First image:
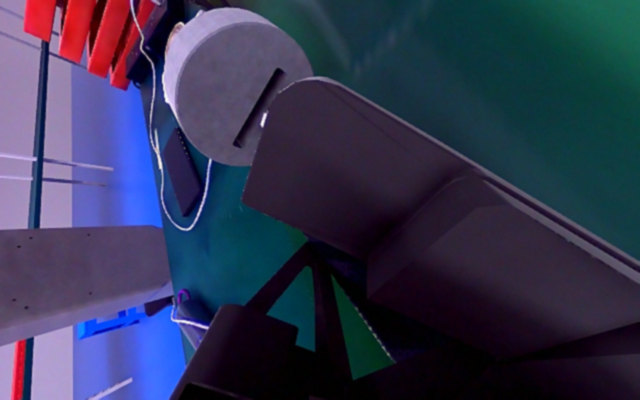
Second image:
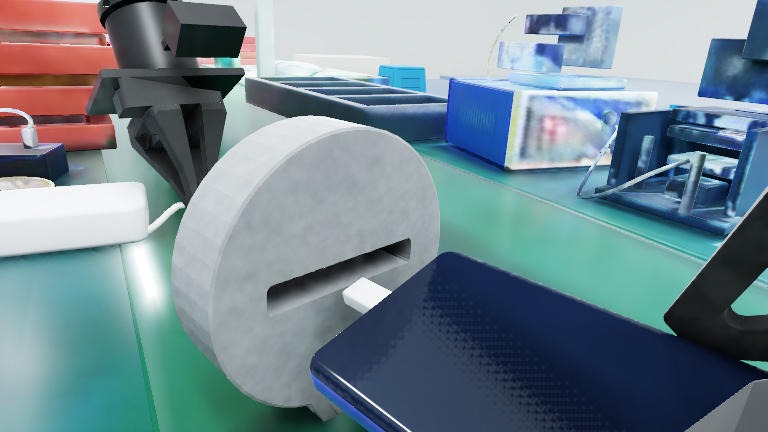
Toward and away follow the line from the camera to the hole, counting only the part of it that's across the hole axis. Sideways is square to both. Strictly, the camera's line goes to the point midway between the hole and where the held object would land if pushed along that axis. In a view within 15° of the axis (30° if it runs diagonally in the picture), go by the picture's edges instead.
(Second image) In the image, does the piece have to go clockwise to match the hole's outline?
Yes.
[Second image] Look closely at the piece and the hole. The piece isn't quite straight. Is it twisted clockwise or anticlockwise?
anticlockwise
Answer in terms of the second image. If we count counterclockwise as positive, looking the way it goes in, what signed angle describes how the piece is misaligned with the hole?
15°
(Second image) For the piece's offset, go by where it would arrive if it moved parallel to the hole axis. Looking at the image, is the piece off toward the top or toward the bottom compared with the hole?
It's off toward the bottom of the image.
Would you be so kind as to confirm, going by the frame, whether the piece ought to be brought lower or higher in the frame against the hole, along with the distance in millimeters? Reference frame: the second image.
Higher, 5 mm
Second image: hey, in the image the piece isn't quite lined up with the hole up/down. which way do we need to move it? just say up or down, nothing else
up
